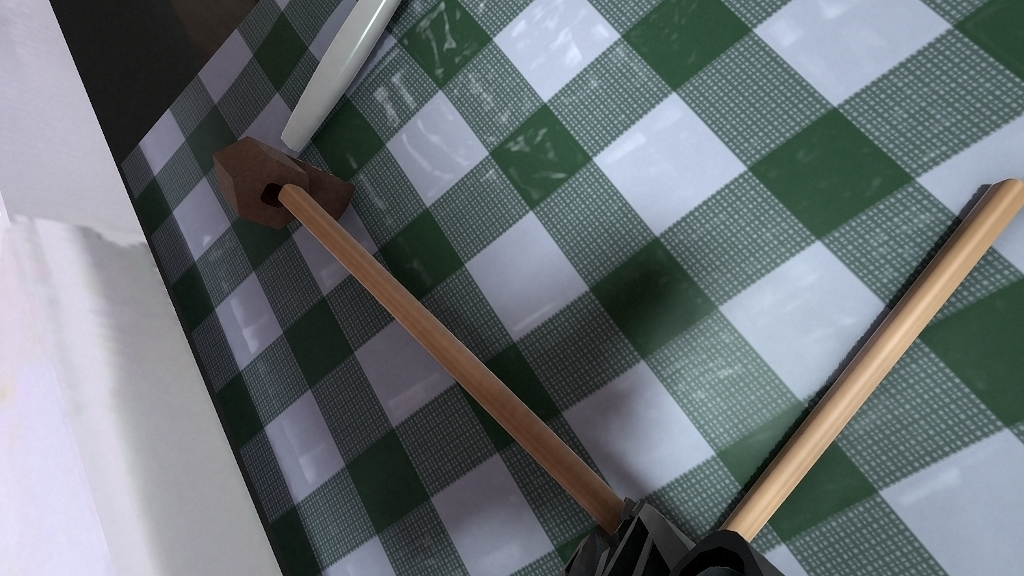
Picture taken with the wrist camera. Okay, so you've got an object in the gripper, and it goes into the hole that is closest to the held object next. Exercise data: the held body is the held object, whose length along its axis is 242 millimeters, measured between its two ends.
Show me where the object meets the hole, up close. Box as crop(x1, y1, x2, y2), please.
crop(240, 150, 360, 270)
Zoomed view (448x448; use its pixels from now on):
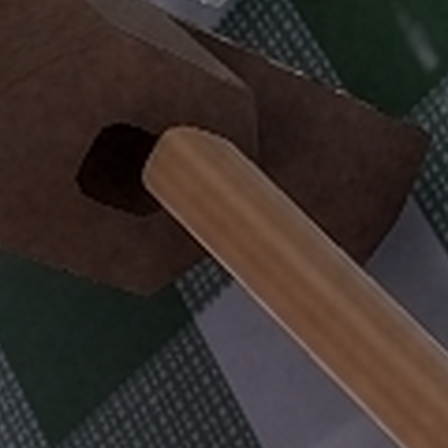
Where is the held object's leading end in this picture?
(181, 157)
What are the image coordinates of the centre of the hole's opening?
(131, 170)
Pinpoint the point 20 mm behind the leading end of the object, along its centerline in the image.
(334, 309)
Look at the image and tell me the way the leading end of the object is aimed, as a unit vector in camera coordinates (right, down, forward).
[-0.73, -0.63, 0.28]
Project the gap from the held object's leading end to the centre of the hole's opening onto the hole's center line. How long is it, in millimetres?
4 mm
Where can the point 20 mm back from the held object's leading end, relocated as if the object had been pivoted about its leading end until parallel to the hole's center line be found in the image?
(288, 264)
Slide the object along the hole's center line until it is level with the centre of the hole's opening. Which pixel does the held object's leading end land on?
(163, 139)
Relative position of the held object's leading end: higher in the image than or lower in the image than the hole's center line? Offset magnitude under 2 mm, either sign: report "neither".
neither
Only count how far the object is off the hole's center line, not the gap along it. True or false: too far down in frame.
False
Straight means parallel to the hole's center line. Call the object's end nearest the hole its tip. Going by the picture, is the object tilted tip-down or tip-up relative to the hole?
tip-up
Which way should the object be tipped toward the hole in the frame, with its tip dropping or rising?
dropping
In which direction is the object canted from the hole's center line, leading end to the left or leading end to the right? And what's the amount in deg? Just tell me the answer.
Left, 6°
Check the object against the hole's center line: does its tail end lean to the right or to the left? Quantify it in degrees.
Right, 6°
